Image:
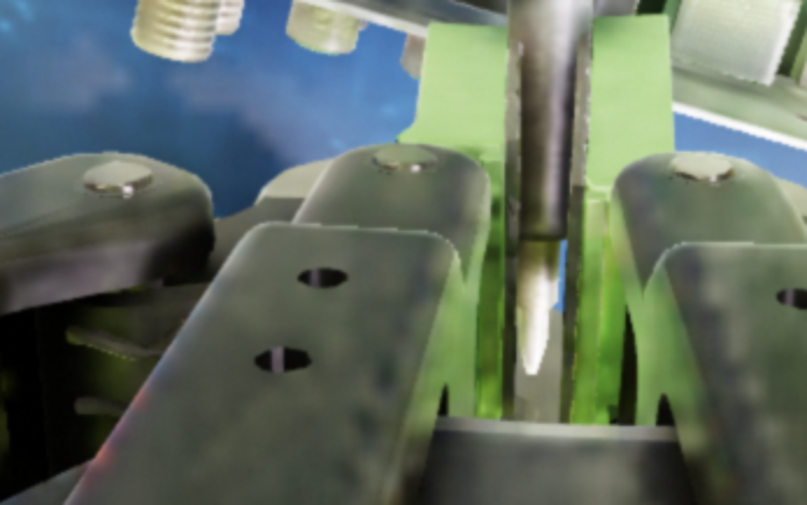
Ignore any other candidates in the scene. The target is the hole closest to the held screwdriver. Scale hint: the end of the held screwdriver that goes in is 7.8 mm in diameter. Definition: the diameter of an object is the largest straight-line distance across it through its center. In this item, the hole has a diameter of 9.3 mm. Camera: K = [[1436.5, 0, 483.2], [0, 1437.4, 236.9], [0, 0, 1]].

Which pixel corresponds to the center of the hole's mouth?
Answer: [491, 412]
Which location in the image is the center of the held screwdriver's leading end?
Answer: [531, 372]
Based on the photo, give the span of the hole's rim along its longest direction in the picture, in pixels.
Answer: 93 px
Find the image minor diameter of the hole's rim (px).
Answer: 42 px
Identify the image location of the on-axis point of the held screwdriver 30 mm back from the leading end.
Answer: [546, 70]
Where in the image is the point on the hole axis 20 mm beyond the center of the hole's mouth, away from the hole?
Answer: [500, 225]
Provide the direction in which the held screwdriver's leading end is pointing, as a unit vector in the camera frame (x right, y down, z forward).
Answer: [-0.04, 0.97, 0.22]
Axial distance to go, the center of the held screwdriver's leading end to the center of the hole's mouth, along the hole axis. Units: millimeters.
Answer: 5.0 mm
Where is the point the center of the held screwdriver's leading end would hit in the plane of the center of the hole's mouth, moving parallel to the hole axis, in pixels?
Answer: [528, 417]
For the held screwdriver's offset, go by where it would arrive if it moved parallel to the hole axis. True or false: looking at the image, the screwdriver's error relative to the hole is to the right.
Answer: True
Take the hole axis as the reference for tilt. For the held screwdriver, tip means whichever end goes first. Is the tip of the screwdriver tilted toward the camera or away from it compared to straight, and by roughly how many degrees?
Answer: Toward the camera, 7°
